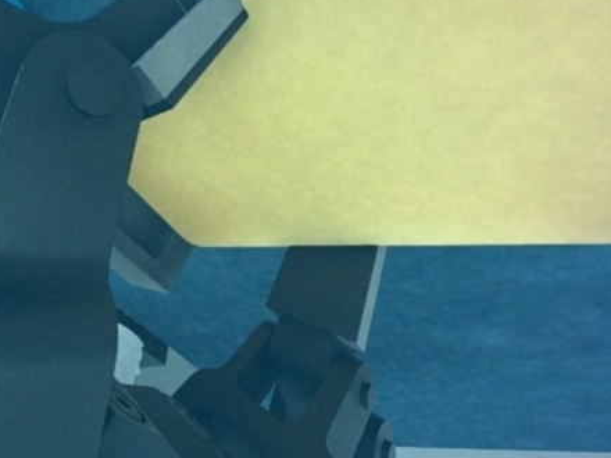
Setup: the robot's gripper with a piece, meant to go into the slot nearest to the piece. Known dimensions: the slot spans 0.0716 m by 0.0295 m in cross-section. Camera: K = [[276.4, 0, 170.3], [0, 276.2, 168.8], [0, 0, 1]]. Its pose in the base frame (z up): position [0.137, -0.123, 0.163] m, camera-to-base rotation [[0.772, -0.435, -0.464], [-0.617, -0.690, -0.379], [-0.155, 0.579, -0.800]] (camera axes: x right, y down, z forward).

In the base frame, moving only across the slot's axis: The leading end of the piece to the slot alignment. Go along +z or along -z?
+z
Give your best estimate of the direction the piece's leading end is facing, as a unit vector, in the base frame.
[-0.94, 0.01, -0.34]
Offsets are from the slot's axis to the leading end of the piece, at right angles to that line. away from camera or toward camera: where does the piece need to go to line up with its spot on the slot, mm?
toward camera, 2.7 mm
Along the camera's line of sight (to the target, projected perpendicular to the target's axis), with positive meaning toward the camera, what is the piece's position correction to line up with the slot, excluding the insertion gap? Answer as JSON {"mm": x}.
{"mm": 2.7}
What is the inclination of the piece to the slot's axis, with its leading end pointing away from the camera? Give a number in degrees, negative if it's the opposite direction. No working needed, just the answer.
-4
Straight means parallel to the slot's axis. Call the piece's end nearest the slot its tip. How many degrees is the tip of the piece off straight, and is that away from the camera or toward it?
4°, toward the camera
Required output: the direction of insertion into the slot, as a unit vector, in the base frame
[-0.91, 0.00, -0.40]
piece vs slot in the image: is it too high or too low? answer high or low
high
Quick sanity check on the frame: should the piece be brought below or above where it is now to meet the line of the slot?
Below
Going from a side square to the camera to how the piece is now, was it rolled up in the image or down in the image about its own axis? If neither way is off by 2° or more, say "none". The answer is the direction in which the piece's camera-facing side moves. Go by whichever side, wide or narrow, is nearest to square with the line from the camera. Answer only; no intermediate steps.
down
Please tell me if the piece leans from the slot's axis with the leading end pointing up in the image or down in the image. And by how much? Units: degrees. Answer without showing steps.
down, 2°
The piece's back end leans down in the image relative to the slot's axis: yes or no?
no
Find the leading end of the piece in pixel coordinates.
(152, 168)
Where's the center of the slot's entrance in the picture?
(121, 187)
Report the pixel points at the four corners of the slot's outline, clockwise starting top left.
(34, 153), (83, 107), (183, 211), (156, 261)
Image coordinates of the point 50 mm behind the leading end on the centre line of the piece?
(270, 130)
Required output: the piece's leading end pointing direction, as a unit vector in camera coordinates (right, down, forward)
[-0.68, 0.20, 0.70]
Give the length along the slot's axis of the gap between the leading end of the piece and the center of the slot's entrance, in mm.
21.8 mm
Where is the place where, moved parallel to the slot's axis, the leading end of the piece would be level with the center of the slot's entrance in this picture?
(124, 176)
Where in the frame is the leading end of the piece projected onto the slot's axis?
(150, 181)
